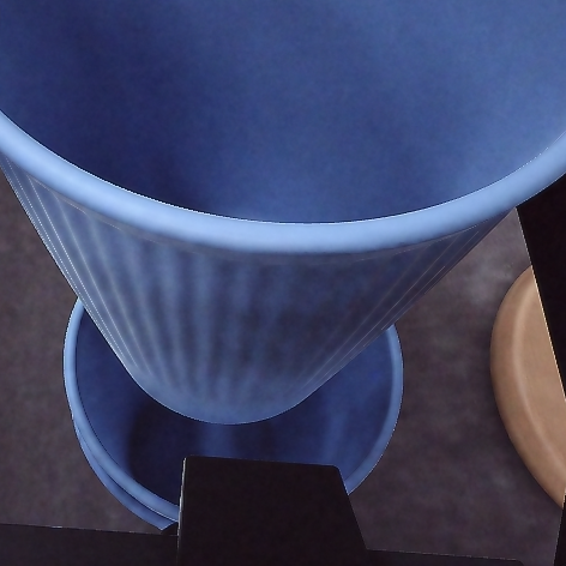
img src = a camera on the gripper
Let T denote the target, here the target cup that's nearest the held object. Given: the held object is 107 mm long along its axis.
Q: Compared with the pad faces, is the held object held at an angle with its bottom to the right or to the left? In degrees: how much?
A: 1° right
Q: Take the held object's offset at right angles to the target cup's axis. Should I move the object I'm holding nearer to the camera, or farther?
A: I should move it nearer.
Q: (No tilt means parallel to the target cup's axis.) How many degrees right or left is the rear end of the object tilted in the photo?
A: 3° left.
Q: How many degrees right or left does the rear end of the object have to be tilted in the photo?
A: 3° right.
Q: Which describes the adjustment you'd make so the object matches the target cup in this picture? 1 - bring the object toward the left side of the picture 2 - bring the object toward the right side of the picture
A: 2
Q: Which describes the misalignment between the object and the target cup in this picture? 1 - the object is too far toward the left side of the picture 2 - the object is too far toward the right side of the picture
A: 1
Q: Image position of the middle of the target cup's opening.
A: [237, 352]
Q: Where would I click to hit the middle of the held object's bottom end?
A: [227, 312]
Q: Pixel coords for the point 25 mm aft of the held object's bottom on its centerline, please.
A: [233, 264]
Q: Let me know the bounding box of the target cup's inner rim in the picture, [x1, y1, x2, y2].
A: [75, 215, 392, 517]
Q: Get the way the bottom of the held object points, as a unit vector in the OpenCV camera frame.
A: [-0.04, 0.45, 0.89]
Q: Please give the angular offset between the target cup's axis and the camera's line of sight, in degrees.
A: 21
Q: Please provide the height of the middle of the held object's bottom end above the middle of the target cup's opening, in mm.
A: 4.4
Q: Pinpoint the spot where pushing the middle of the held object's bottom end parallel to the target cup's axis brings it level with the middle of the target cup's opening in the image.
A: [225, 319]
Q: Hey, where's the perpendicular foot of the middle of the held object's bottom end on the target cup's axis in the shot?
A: [239, 345]
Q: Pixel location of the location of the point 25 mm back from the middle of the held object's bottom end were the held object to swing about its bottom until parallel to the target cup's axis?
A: [240, 265]
